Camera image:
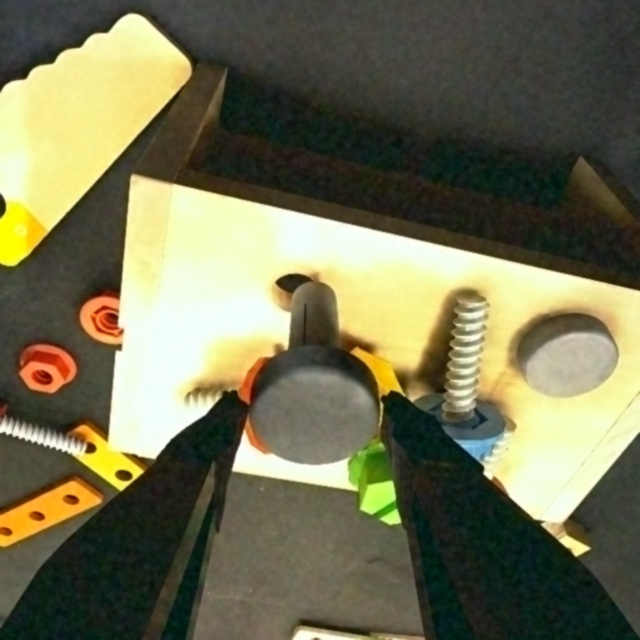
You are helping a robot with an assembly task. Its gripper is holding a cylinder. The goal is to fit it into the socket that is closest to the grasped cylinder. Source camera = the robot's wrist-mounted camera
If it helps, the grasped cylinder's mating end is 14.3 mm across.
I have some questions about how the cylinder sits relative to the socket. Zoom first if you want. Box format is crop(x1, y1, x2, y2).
crop(220, 260, 440, 480)
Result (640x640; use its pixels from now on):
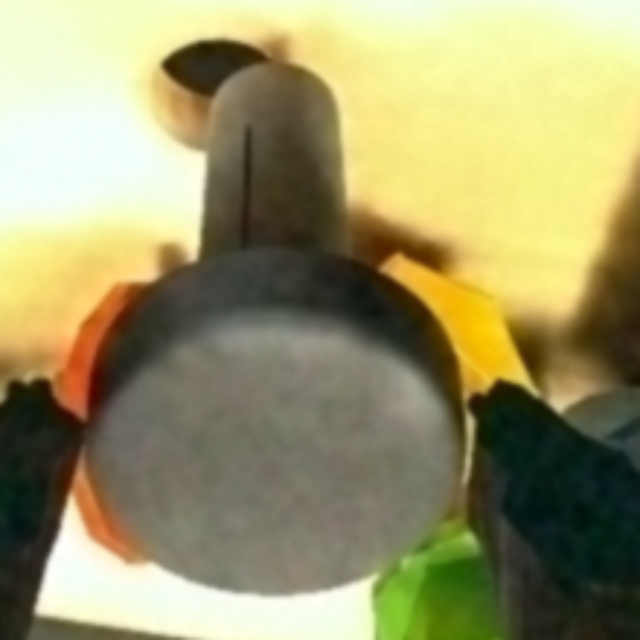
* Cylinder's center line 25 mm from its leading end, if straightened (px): [275, 265]
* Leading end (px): [274, 115]
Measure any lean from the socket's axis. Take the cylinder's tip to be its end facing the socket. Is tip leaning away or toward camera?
away
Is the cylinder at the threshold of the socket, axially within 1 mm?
No
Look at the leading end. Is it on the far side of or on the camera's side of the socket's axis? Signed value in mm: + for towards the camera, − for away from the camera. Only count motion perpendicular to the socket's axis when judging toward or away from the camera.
5
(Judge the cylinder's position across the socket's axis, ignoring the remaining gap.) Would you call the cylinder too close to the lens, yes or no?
Yes
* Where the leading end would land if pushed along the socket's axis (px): [274, 64]
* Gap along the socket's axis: 10 mm
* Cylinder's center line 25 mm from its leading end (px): [275, 255]
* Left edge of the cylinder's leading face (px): [209, 114]
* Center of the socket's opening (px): [219, 98]
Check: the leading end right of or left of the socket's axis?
Right
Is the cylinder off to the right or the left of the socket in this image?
The right
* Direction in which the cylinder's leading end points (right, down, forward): [-0.01, -0.57, 0.82]
